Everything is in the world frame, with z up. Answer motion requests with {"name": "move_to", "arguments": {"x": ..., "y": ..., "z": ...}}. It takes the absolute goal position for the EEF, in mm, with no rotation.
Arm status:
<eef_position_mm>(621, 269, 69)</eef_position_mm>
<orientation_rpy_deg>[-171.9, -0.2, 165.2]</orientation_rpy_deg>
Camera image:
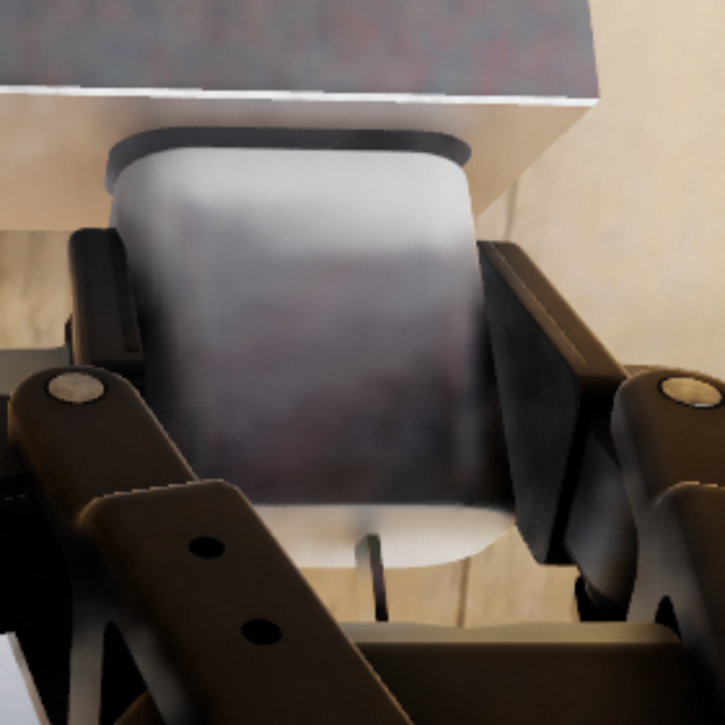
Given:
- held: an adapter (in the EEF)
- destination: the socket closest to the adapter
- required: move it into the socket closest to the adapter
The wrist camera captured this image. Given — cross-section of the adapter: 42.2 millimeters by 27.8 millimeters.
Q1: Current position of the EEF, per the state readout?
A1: (621, 269, 69)
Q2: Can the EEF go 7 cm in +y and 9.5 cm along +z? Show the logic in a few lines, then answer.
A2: Now at (621, 269, 69)
Move by (0, 70, 95)
x: 621 + 0 = 621
y: 269 + 70 = 339
z: 69 + 95 = 164
So: {"name": "move_to", "arguments": {"x": 621, "y": 339, "z": 164}}
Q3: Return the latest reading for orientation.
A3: [-171.9, -0.2, 165.2]
